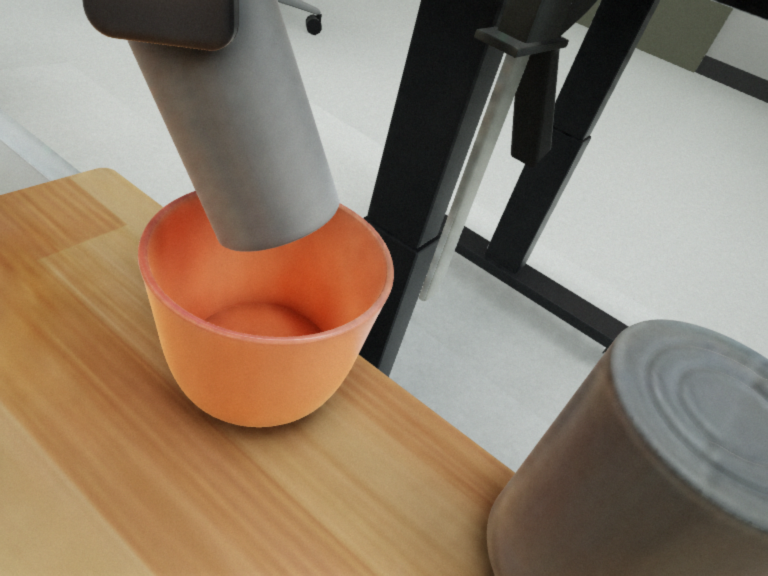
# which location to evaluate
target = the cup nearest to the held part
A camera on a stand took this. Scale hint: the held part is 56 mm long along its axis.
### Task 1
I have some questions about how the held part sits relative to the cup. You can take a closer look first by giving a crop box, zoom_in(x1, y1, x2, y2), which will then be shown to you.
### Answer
zoom_in(60, 0, 480, 420)
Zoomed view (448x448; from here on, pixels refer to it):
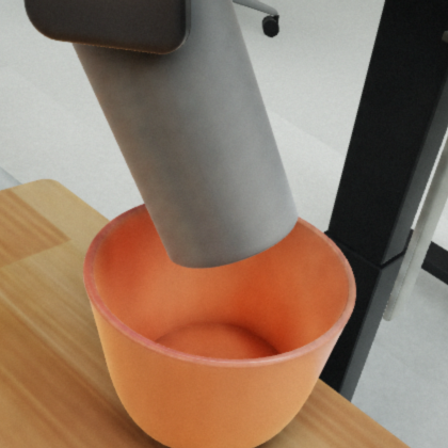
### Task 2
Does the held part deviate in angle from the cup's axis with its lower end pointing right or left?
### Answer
right
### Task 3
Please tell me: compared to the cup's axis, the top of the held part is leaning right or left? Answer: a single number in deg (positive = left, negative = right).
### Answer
25
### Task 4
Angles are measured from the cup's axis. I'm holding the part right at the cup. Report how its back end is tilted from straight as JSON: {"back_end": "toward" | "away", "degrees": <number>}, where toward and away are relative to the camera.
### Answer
{"back_end": "away", "degrees": 11}
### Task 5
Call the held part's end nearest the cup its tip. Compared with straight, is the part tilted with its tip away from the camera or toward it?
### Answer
It's tilted with its tip toward the camera.
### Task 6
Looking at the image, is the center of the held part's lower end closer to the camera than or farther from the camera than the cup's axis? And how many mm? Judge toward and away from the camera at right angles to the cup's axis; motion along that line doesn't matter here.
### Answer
closer, 0.3 mm
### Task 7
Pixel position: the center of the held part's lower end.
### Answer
[234, 234]
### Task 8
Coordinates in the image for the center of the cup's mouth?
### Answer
[228, 265]
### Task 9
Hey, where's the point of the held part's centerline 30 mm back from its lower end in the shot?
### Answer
[179, 89]
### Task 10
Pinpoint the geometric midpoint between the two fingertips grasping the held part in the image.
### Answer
[137, 32]
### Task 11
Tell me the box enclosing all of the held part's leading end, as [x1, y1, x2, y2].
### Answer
[169, 204, 299, 269]
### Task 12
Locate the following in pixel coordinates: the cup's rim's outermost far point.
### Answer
[236, 199]
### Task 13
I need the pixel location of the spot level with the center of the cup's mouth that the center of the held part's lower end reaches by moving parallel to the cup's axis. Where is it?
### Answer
[230, 266]
